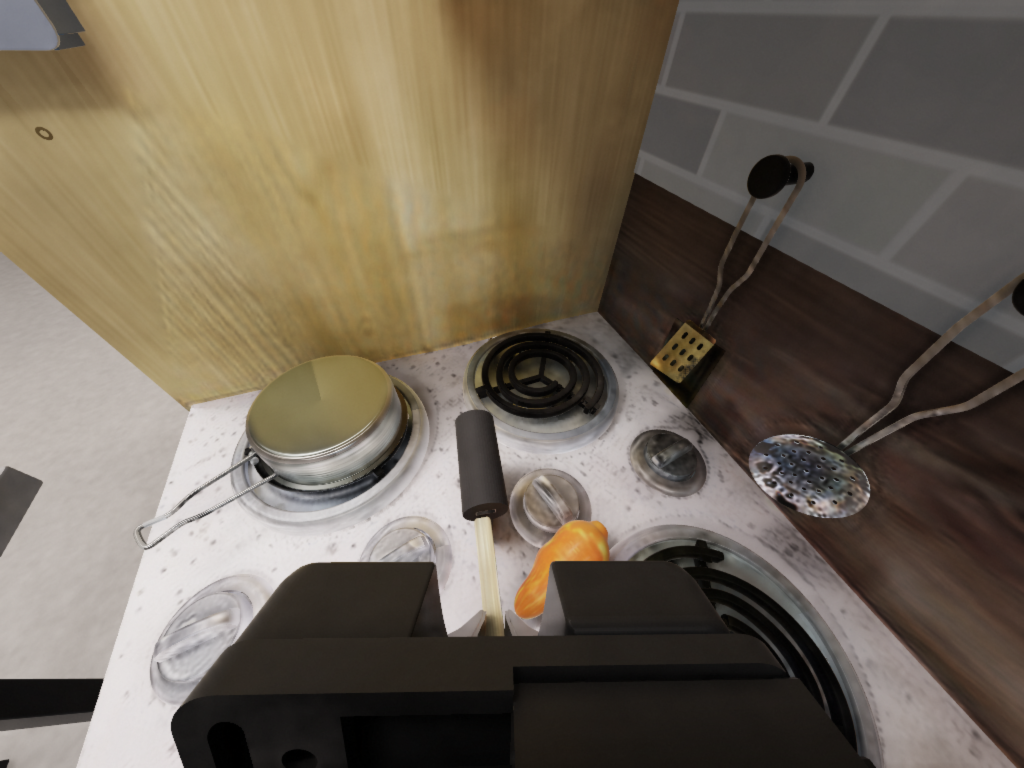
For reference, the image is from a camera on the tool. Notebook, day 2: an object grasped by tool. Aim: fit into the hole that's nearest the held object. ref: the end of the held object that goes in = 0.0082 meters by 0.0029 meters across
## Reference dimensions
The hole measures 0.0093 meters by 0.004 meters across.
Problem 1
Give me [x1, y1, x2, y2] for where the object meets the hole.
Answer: [440, 490, 540, 590]
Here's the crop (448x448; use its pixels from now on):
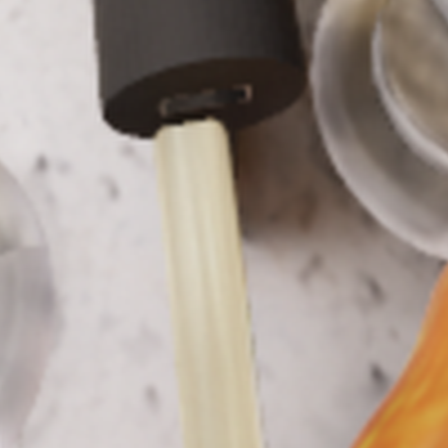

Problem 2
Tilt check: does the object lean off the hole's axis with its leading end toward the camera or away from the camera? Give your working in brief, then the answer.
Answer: If it were straight, the object would be seen about 70° from end-on
It's seen about 77° from end-on
Its tail end leans 77 - 70 = 7° away from the camera, so its leading end points toward the camera
Answer: toward

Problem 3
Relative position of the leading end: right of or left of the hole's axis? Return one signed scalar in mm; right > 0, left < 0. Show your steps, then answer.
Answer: Leading end at x=188, y=126, hole at x=206, y=100
Gap along the axis ≈ 2.5 mm
Pushed straight in, it lands at x=186, y=104
Its miss has a component of 20.3 px left
Scale that way ≈ 9.17 px/mm
Offset = 20.3 / 9.17 = 2.2 mm
Answer: -2.2
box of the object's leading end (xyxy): [151, 117, 225, 136]
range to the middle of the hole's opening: 17.5 cm
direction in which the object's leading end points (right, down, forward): [-0.17, -0.81, 0.55]
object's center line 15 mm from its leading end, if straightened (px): x=206, y=273
